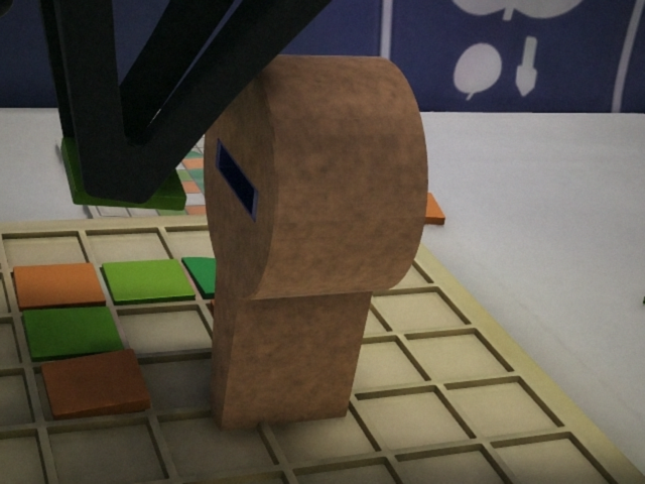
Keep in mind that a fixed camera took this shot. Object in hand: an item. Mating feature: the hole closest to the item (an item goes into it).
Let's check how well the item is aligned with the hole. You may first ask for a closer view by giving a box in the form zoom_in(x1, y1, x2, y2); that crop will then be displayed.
zoom_in(60, 30, 340, 310)
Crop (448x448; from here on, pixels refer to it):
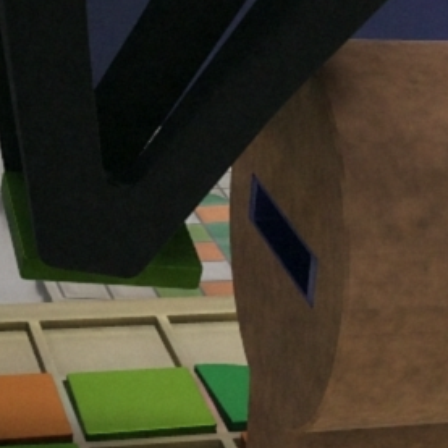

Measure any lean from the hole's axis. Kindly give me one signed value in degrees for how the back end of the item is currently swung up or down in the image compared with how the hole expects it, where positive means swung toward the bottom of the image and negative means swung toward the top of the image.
-6°

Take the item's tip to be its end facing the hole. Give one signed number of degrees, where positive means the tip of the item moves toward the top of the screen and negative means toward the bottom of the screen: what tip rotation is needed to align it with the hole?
6

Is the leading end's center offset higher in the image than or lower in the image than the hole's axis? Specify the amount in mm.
higher, 1 mm

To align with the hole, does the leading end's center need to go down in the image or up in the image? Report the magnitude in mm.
down, 1 mm

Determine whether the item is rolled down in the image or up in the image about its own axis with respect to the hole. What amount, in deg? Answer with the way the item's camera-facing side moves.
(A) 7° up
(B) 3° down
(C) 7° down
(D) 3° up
C

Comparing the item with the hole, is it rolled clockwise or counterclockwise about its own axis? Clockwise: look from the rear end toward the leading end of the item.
clockwise

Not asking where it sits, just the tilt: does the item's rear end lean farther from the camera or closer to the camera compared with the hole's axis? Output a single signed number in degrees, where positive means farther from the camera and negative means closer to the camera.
-2

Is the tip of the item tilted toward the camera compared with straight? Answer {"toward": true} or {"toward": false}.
{"toward": false}

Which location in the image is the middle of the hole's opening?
[281, 237]

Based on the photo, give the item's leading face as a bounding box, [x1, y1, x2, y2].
[165, 182, 204, 291]

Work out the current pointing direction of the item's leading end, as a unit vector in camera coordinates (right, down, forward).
[0.91, 0.06, 0.40]

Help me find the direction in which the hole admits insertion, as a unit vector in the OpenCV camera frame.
[0.93, -0.05, 0.37]

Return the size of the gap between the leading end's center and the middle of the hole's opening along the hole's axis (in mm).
14 mm

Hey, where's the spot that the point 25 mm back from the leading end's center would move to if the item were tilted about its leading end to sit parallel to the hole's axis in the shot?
[18, 239]

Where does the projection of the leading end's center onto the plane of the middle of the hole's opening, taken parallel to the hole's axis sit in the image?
[275, 232]

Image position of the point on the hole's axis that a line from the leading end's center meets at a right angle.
[189, 239]
